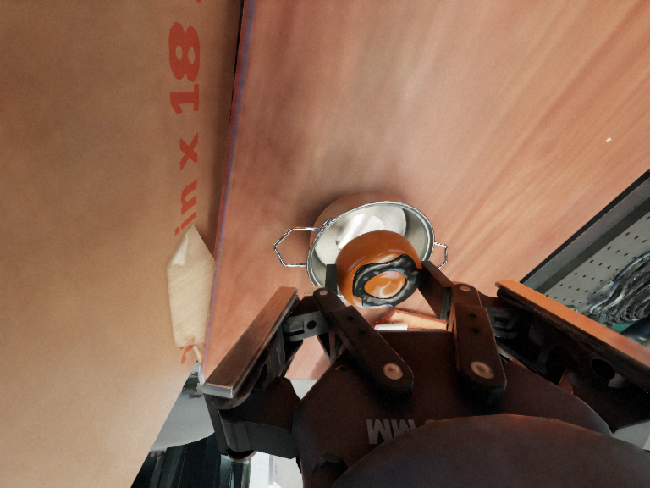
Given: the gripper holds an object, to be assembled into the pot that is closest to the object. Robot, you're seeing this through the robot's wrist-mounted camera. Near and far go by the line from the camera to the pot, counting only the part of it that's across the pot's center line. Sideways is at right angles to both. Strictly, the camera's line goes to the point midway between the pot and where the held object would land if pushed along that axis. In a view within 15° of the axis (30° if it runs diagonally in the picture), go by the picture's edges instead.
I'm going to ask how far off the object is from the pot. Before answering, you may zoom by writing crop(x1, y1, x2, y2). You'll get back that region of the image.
crop(220, 150, 450, 380)
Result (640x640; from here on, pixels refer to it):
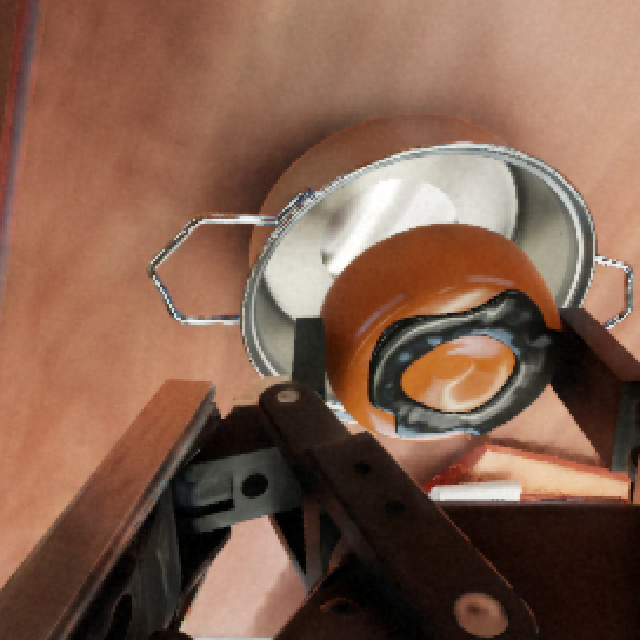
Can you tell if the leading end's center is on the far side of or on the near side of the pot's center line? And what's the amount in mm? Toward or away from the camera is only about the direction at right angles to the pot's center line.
0.2 mm to the near side
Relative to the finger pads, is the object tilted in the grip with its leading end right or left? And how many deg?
9.5° left
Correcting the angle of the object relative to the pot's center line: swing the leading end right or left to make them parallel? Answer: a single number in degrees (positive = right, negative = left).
0.0
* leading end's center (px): (422,307)
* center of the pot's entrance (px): (420,307)
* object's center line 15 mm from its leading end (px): (440,345)
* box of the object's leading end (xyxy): [318, 219, 523, 379]
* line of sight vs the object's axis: 45.7°
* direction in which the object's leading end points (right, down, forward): [-0.15, -0.60, 0.79]
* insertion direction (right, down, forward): [-0.15, -0.60, 0.78]
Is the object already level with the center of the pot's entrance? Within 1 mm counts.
yes
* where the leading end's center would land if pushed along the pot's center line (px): (421,306)
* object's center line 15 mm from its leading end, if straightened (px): (440,346)
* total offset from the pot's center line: 0.4 mm
